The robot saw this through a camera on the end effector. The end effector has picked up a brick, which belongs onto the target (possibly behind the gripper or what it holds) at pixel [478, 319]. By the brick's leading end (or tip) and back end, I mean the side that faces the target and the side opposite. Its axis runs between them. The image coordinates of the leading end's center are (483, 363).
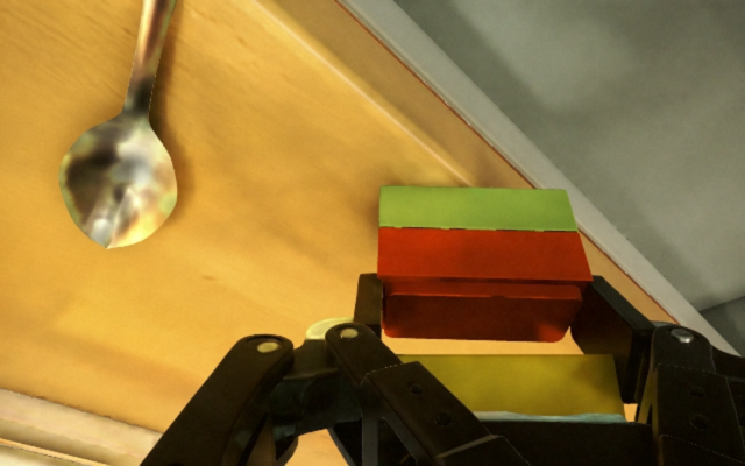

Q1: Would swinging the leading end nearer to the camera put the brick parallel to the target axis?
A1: No
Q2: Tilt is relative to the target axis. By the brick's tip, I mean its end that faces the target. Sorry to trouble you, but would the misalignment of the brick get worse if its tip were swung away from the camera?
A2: No
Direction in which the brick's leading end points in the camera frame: [0.00, -0.92, 0.39]
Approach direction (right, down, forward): [0.03, -0.76, 0.65]
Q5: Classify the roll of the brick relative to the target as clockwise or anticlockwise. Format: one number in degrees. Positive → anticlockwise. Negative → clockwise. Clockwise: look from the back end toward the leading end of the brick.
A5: 0
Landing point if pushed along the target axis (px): (478, 319)
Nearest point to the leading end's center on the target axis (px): (483, 363)
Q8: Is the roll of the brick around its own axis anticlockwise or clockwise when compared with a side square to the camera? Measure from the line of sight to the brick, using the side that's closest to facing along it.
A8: Clockwise
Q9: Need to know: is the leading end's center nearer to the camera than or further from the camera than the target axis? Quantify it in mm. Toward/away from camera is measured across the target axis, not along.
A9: 0.2 mm nearer
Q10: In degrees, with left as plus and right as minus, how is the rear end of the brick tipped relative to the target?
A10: +2°
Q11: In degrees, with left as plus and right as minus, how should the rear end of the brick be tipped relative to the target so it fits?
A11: -2°
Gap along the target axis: 14.7 mm
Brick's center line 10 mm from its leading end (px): (486, 398)
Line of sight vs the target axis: 59°
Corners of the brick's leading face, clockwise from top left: (374, 353), (615, 354), (572, 370), (374, 370)
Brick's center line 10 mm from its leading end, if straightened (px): (487, 396)
